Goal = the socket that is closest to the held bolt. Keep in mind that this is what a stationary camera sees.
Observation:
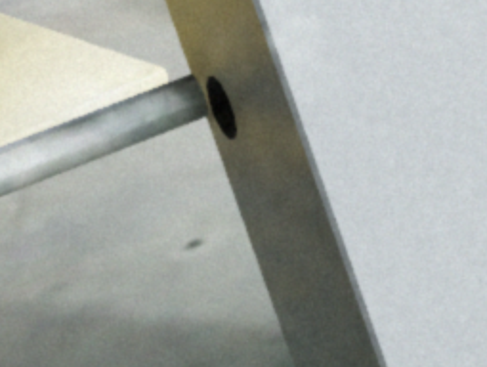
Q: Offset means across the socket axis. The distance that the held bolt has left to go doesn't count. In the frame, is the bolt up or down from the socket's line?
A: It's up from the line in the frame.

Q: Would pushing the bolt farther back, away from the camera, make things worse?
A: Yes
